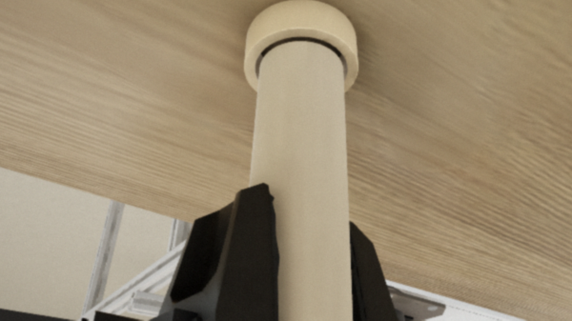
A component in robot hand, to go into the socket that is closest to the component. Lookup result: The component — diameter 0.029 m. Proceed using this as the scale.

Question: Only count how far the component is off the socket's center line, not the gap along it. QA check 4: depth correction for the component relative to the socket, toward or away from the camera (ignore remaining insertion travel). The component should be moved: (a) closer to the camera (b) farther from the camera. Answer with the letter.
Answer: b
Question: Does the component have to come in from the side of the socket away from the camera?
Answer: No
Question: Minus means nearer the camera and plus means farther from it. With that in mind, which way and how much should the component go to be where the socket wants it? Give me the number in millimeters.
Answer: +3.7 mm
